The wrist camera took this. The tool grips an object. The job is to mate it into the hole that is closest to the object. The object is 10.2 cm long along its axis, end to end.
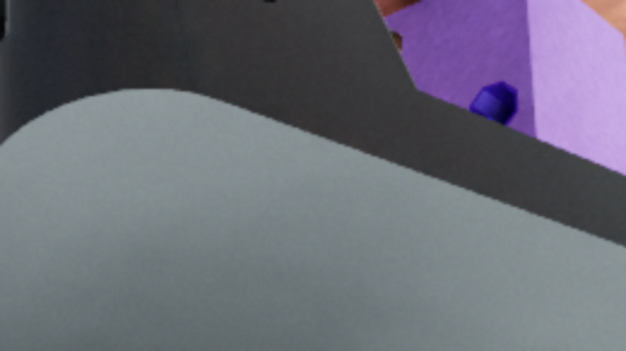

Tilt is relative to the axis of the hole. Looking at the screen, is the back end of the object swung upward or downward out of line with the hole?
downward
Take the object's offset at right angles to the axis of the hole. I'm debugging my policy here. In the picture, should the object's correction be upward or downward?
Upward
